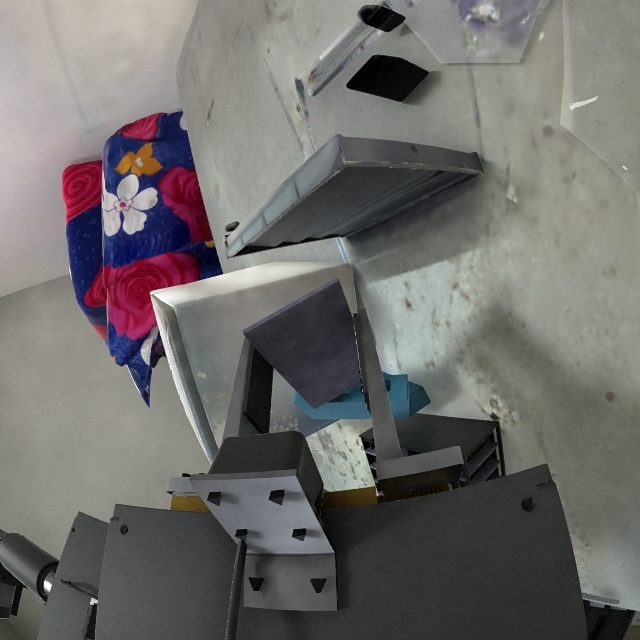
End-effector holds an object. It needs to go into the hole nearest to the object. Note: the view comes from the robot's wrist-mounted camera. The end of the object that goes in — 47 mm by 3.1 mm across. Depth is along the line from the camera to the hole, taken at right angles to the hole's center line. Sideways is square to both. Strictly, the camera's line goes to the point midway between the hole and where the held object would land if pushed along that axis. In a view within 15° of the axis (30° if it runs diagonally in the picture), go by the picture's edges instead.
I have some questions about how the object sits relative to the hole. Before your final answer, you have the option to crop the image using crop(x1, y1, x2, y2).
crop(260, 270, 430, 440)
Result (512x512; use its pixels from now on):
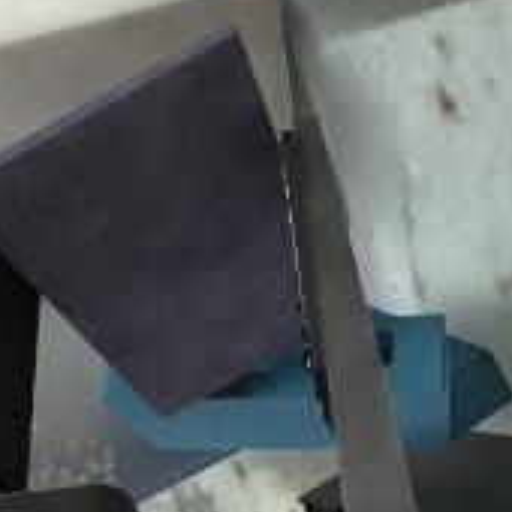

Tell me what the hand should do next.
Turn the object 30° clockwise, as seen from its tail end. Shift the object 8 mm to the right. Then push it straight in.

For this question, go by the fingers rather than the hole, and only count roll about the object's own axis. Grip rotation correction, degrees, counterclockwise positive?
-21°

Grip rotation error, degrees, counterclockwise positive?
+21°

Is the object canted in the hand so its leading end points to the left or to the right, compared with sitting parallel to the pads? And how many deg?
0°
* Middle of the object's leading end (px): [249, 368]
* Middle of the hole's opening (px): [280, 352]
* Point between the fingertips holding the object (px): [151, 210]
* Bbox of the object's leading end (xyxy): [158, 313, 339, 421]
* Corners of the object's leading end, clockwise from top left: [158, 412], [334, 313], [339, 322], [163, 421]
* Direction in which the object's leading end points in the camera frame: [0.26, 0.52, 0.81]
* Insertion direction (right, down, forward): [0.26, 0.51, 0.82]
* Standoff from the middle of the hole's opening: 2 mm
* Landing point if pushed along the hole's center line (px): [250, 370]
